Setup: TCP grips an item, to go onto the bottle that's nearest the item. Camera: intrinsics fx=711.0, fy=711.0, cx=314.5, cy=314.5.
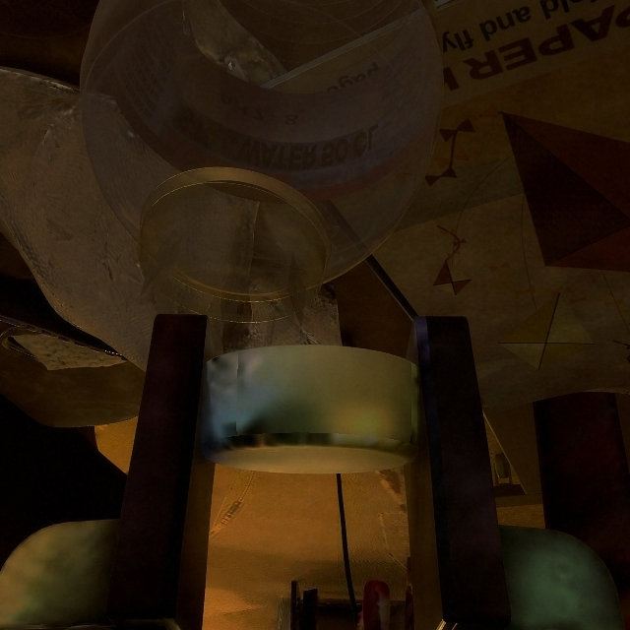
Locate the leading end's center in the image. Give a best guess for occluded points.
(310, 376)
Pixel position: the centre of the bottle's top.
(221, 313)
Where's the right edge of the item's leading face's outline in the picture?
(419, 380)
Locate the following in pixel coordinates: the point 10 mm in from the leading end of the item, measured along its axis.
(309, 453)
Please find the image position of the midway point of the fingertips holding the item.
(310, 356)
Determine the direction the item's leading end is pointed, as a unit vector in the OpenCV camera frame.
[0.01, -0.94, 0.33]
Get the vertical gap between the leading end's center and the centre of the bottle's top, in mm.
12 mm
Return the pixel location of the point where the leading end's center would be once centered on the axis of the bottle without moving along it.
(206, 384)
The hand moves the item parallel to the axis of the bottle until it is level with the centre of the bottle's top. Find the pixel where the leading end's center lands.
(319, 302)
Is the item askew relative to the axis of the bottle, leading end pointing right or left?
Left
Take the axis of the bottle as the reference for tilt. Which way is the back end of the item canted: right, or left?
It's canted right.
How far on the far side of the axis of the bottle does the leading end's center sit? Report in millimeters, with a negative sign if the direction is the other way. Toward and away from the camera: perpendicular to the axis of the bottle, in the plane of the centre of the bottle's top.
-6
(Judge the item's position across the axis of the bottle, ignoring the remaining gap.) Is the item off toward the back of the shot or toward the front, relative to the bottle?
Toward the front
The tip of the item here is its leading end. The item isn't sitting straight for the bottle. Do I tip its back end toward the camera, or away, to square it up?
Toward
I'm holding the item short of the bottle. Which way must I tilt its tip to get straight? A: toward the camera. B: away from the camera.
B
